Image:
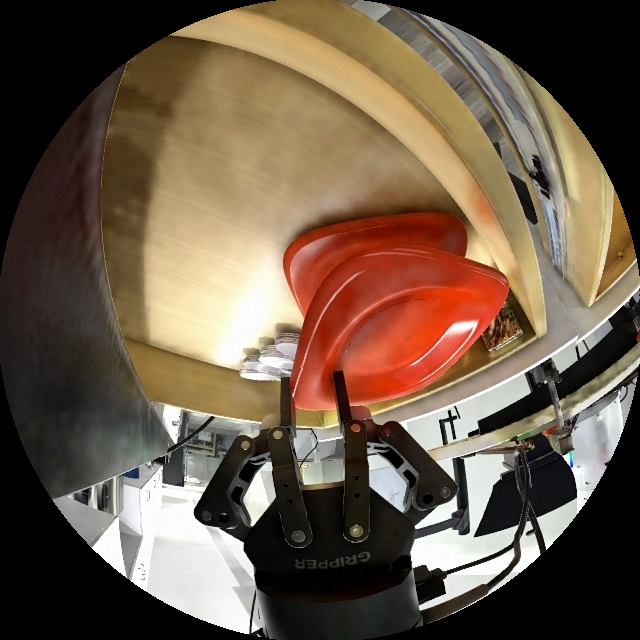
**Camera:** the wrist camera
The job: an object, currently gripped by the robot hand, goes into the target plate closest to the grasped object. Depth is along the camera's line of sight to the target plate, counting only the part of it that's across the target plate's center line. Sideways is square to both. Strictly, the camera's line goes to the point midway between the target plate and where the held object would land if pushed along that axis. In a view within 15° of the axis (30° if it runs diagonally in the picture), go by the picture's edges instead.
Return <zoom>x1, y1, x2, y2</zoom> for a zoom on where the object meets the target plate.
<zoom>170, 120, 470, 420</zoom>
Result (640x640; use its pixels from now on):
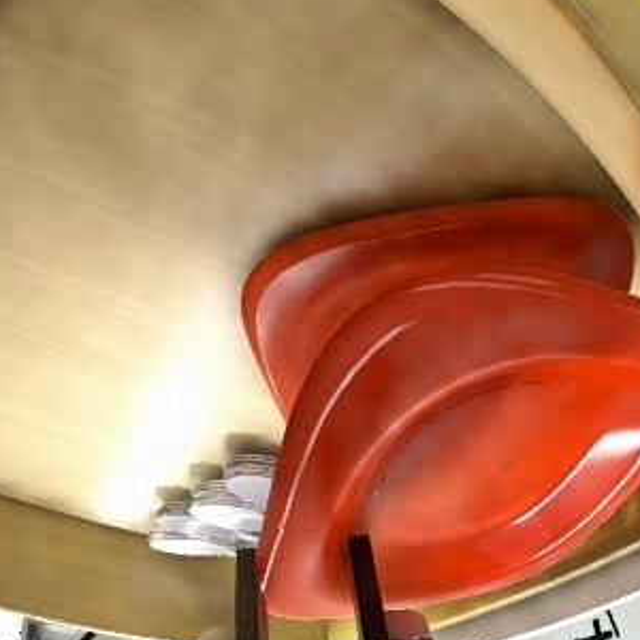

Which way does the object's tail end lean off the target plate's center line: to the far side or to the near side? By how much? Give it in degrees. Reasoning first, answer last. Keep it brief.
If it were straight, the object would be seen about 63° from end-on
It's seen about 61° from end-on
Its tail end leans 63 - 61 = 2° to the near side, so its leading end points to the far side
Answer: 2° to the near side

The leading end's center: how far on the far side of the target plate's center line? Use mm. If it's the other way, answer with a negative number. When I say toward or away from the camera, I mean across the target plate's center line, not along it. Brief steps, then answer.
Leading end at (487, 470), target plate at (453, 377)
Gap along the axis ≈ 56.3 mm
Pushed straight in, it lands at (451, 348)
Its miss has a component of 28.0 px to the near side
Scale that way ≈ 1.57 px/mm
Offset = 28.0 / 1.57 = 17.8 mm
Answer: -17.8

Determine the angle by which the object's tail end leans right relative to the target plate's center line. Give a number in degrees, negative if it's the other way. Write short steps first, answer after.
Leading end at (487, 470)
10 mm back along its center line: (500, 494)
If it were straight, that would be at (494, 497)
The difference has a component of 6.1 px right
At about 3.08 px/mm, that's 6.1 / 3.08 = 2.0 mm
Its tail end leans asin(2.0 / 10) = 12° that way, so its leading end points left
Answer: 12
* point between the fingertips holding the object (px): (304, 559)
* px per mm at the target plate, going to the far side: 1.5
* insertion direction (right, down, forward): [-0.05, -0.81, 0.58]
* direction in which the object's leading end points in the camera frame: [-0.22, -0.72, 0.66]
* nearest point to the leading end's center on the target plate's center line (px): (485, 494)
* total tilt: 12°
